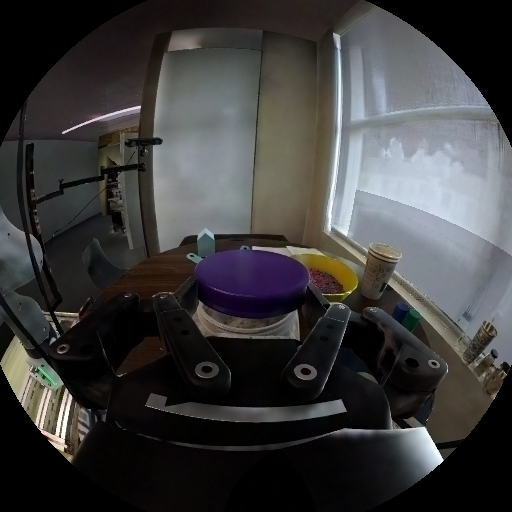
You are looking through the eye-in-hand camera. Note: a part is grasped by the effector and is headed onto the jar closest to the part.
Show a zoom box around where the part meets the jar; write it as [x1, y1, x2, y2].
[150, 180, 360, 390]
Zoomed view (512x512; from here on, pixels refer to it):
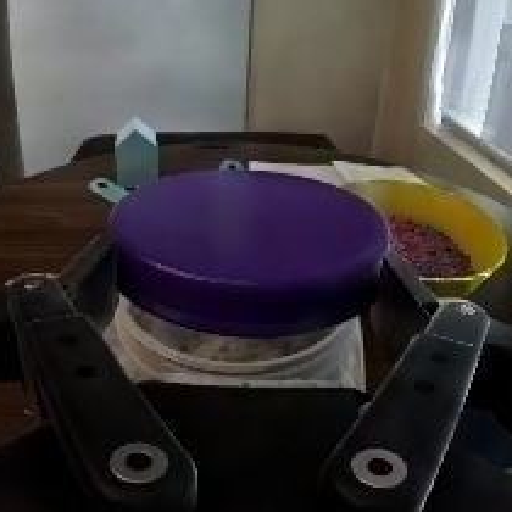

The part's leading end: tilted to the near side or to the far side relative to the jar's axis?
near side

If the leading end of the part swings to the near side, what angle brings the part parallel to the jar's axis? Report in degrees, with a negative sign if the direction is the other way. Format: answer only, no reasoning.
-6

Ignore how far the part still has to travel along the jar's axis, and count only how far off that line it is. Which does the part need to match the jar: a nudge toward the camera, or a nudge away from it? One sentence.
It needs a nudge away from the camera.
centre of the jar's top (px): [237, 274]
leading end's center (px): [248, 251]
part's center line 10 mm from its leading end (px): [249, 223]
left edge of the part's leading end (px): [110, 241]
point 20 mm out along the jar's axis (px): [240, 226]
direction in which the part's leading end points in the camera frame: [-0.06, 0.94, 0.33]
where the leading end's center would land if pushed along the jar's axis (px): [246, 280]
